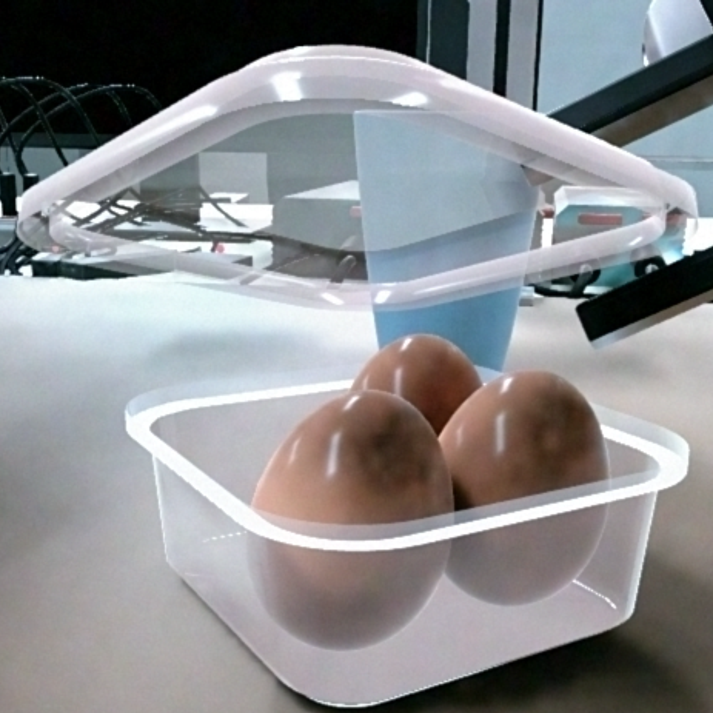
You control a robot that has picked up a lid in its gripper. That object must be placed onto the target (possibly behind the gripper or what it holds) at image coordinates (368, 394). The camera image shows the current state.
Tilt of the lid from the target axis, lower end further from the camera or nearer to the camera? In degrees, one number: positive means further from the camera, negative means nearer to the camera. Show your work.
If it were straight, the lid would be seen about 84° from end-on
It's seen about 106° from end-on
Its upper end leans 106 - 84 = 22° further from the camera, so its lower end points nearer to the camera
Answer: -22
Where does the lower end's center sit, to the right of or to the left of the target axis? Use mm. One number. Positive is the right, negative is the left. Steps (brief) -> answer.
Lower end at (352, 240), target at (368, 394)
Gap along the axis ≈ 30.6 mm
Pushed straight on, it lands at (349, 398)
Its miss has a component of 18.6 px to the left
Scale that way ≈ 5.11 px/mm
Offset = 18.6 / 5.11 = 3.6 mm
Answer: -3.6
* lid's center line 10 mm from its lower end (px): (352, 188)
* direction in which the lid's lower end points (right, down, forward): [-0.01, 0.99, -0.13]
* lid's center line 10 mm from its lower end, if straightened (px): (352, 185)
